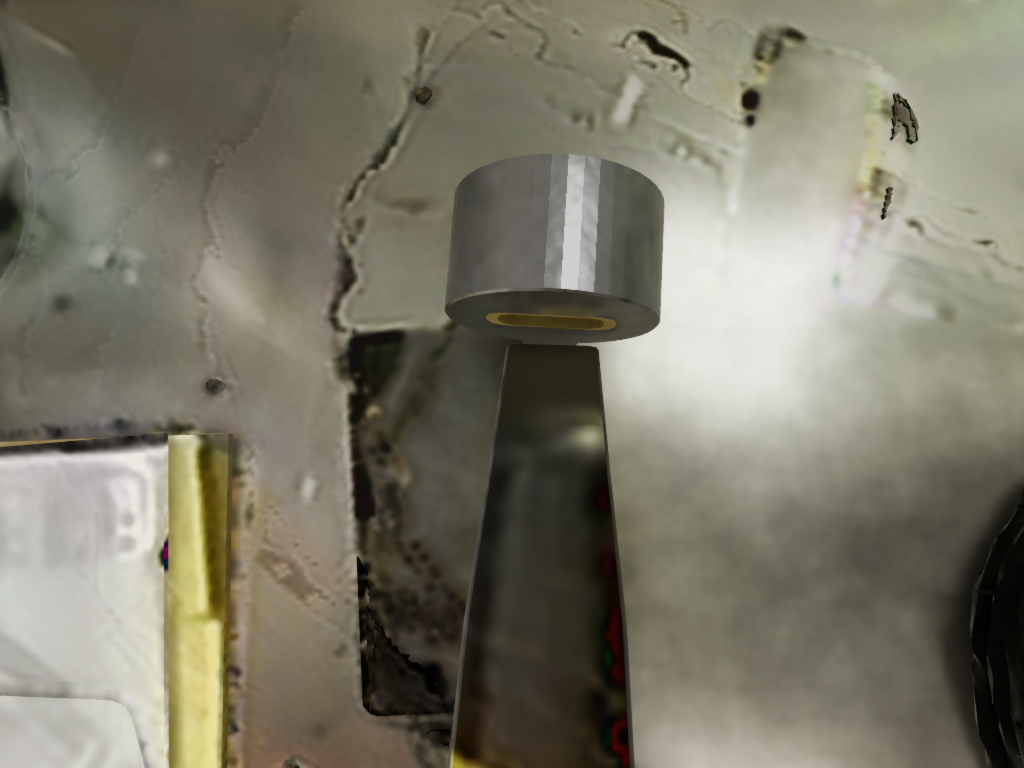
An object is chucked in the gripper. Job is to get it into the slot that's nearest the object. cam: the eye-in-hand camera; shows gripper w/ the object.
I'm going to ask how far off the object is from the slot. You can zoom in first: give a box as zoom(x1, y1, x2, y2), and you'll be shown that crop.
zoom(280, 200, 810, 730)
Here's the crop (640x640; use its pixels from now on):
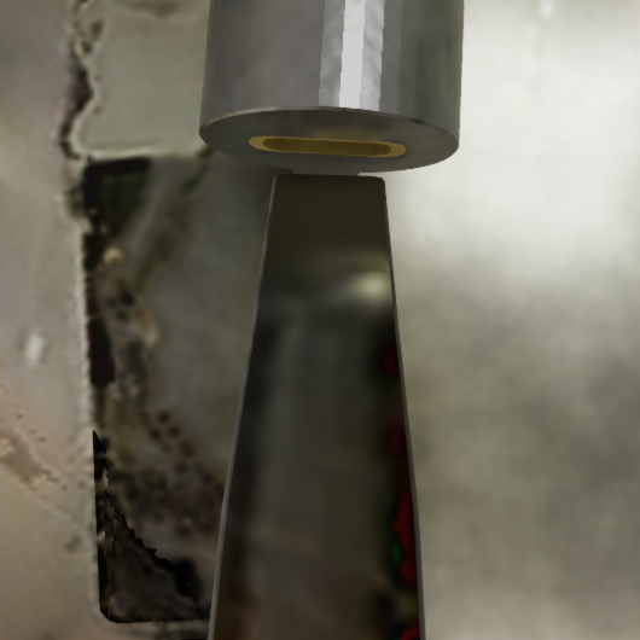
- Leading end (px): [328, 181]
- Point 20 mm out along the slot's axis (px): [321, 227]

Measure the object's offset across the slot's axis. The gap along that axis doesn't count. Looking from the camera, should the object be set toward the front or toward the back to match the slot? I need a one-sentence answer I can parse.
It should be set toward the front.

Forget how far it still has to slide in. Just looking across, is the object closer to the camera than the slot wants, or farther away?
farther away

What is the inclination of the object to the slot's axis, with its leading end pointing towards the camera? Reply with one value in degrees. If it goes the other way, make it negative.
-9

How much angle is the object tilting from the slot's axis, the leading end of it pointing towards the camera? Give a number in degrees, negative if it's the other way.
-9

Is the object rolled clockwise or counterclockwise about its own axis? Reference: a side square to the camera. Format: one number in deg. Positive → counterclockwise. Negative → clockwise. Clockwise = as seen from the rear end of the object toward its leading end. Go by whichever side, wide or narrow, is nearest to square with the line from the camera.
-1
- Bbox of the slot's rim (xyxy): [262, 138, 392, 155]
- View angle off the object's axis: 71 deg

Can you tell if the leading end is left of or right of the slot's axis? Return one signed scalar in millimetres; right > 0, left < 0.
1.0
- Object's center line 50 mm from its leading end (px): [323, 386]

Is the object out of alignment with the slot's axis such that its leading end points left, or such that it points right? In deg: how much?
Left, 2 deg

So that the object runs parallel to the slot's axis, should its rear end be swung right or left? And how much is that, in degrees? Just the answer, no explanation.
Left, 2 deg
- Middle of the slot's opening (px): [326, 147]
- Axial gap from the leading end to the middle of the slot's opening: 7.9 mm
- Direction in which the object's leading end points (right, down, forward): [0.05, -0.96, 0.27]
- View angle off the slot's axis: 76 deg
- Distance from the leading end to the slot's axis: 4.2 mm
